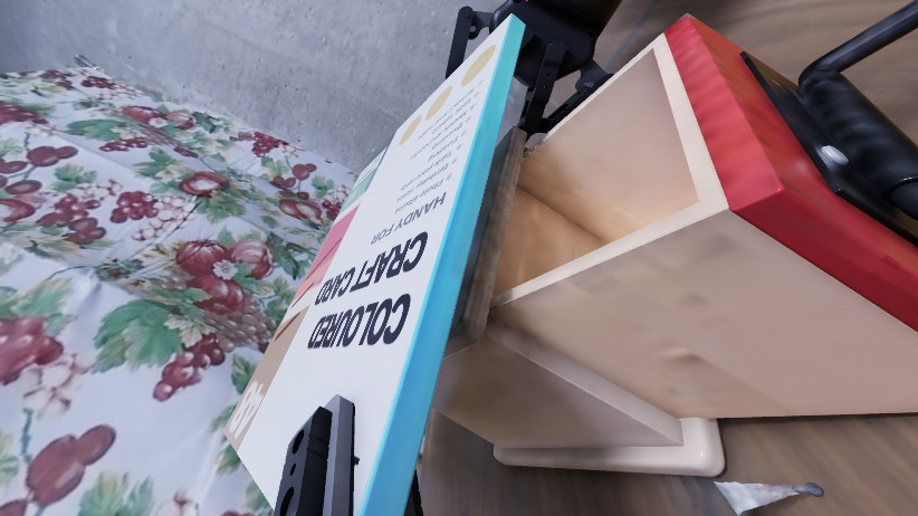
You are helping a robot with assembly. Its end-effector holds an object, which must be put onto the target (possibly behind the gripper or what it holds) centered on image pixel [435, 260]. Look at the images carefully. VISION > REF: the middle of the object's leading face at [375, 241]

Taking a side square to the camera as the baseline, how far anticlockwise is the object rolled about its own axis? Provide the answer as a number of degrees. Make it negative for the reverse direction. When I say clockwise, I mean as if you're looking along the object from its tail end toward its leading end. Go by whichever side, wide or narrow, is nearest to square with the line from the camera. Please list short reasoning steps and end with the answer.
Across its leading end, its midline runs from [271, 483] to [430, 115]
Square to the camera, that would run from [262, 422] to [478, 78]
So it's rolled about 29° anticlockwise
Final answer: 29
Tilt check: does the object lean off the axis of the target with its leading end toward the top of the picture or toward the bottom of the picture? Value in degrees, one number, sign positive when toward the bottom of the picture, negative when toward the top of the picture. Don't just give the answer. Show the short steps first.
Leading end at [375, 241]
10 mm back along its center line: [364, 234]
If it were straight, that would be at [363, 234]
The difference has a component of 1.0 px toward the top of the picture
At about 1.45 px/mm, that's 1.0 / 1.45 = 0.7 mm
Its tail end leans asin(0.7 / 10) = 4° that way, so its leading end points toward the bottom of the picture
Final answer: 4
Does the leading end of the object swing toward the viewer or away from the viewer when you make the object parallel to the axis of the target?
Toward
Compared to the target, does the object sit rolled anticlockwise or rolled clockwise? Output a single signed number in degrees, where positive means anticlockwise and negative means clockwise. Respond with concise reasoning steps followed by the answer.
Across its leading end, its midline runs from [271, 483] to [430, 115]
Matched to the target, that would run from [277, 489] to [423, 122]
So it's rolled about 5° clockwise
Final answer: -5
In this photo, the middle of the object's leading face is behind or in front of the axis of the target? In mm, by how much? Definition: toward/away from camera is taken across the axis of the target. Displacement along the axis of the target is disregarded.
Can't tell exactly from this view: somewhere between 14.0 mm in front and 3.0 mm behind. I'd look again from closer, or from another side.
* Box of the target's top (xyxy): [363, 122, 514, 384]
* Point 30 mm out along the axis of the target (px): [396, 239]
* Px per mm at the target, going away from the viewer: 0.3
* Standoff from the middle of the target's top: 42.0 mm
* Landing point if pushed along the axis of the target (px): [429, 271]
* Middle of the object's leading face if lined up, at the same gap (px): [381, 231]
